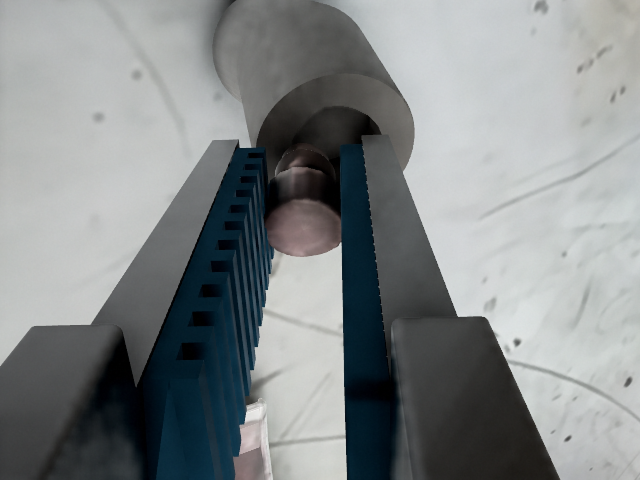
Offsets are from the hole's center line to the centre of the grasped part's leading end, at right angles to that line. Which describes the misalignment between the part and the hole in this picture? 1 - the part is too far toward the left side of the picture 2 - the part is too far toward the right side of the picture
1
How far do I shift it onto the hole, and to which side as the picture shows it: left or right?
5 mm to the right
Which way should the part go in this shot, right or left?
It should go right.
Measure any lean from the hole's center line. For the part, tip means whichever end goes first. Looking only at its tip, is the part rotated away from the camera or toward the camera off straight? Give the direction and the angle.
Toward the camera, 2.9°
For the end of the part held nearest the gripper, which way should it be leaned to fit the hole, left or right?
right
